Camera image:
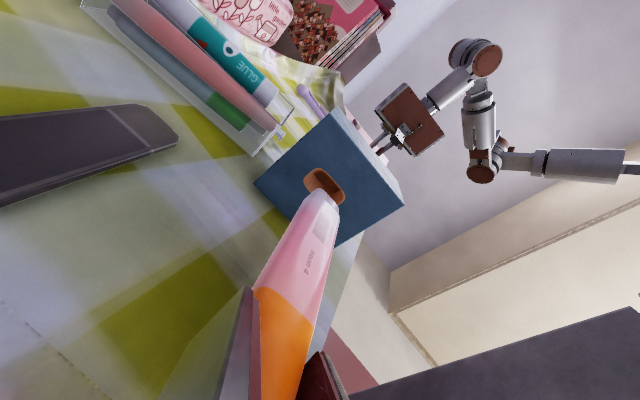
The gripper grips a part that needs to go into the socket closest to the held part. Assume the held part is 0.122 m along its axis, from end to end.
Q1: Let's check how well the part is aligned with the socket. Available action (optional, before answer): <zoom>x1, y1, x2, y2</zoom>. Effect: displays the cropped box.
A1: <zoom>260, 130, 460, 330</zoom>
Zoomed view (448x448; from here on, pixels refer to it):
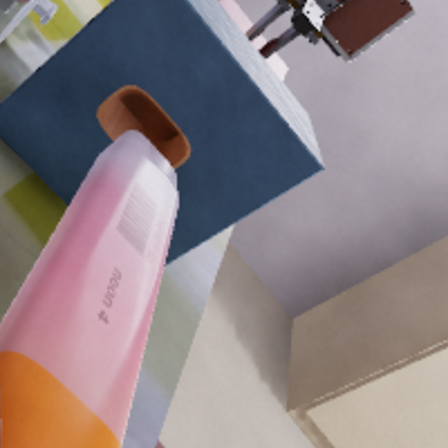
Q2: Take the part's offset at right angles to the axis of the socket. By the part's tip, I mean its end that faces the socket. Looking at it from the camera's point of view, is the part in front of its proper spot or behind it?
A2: front
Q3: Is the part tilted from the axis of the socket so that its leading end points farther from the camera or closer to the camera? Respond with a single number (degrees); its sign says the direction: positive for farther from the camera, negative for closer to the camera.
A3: -1
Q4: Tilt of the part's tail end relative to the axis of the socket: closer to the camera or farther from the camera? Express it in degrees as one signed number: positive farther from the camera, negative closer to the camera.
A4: 1
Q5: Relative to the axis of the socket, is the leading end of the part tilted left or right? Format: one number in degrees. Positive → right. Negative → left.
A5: 2
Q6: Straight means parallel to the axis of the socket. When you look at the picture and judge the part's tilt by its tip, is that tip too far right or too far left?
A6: The tip is too far right.
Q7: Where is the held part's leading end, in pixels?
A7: x=146, y=160
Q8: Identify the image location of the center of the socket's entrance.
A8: x=144, y=132
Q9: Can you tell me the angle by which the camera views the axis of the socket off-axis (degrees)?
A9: 25°
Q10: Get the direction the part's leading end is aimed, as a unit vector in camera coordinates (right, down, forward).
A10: [0.20, -0.45, 0.87]
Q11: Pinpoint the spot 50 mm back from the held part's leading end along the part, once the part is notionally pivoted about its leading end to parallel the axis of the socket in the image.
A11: x=112, y=266
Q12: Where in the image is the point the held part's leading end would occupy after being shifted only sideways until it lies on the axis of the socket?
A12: x=130, y=170
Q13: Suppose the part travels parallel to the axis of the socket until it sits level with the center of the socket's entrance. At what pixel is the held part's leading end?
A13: x=158, y=124
